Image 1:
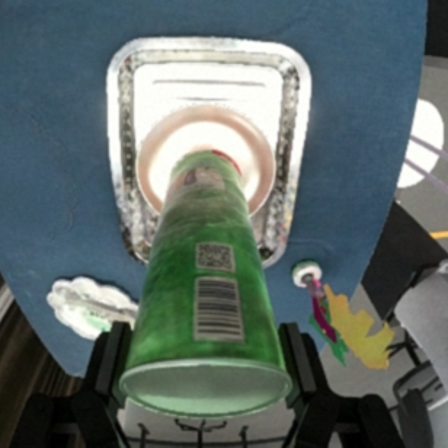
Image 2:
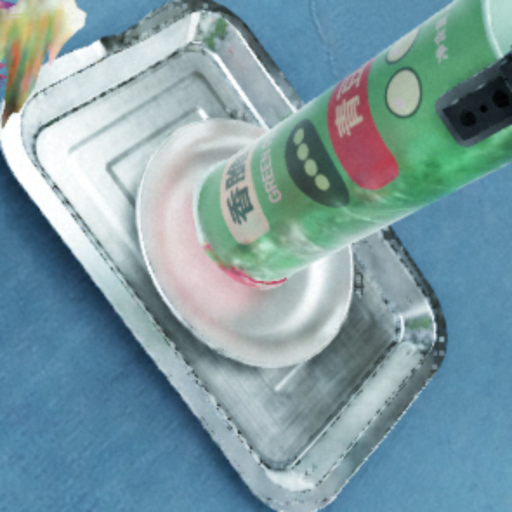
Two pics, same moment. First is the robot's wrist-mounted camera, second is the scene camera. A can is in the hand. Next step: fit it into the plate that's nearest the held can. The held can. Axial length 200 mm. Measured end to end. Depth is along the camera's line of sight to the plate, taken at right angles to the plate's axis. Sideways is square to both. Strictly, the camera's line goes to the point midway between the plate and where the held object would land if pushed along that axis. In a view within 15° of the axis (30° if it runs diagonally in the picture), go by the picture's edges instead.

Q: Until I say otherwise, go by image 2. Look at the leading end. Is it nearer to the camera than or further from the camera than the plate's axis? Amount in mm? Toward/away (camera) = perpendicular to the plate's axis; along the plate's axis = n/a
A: 1.3 mm nearer

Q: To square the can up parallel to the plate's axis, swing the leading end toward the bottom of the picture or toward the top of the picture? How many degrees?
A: 0°
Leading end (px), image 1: (205, 182)
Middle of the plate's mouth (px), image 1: (205, 174)
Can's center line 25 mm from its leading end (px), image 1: (205, 195)
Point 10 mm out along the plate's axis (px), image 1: (205, 178)
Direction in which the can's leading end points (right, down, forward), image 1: [-0.05, -0.39, 0.92]
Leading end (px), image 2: (248, 224)
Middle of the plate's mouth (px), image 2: (253, 238)
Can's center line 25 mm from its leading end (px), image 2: (276, 207)
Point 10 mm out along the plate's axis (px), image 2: (264, 231)
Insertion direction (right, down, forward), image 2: [-0.58, 0.33, 0.74]
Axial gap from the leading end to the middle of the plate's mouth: 3.4 mm
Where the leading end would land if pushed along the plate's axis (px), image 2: (244, 226)
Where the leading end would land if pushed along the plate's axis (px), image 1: (205, 181)
